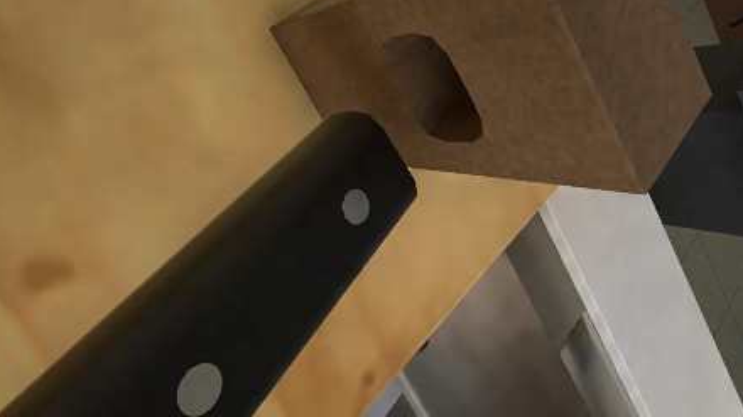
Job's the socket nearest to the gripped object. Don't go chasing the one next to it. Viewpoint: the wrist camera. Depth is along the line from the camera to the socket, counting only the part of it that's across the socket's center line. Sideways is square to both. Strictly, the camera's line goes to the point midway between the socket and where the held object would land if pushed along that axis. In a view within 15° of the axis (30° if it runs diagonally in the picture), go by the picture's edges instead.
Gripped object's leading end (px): (368, 157)
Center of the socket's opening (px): (430, 89)
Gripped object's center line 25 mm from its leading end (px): (302, 231)
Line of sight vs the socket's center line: 55.7°
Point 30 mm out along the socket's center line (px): (333, 173)
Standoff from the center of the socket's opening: 14.3 mm
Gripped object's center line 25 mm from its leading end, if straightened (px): (287, 229)
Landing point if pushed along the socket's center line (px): (408, 122)

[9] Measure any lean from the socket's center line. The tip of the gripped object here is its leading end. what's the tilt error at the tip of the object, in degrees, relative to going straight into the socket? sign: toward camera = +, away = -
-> -12.4°

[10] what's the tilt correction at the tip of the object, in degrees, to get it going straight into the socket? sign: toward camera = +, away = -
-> +12.4°

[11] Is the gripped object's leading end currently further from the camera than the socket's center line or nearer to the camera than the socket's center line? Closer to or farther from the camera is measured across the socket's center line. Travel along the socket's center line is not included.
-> Further

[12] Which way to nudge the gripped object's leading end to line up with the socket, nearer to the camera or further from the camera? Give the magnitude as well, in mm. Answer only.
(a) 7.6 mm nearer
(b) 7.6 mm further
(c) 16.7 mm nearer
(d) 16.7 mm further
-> c
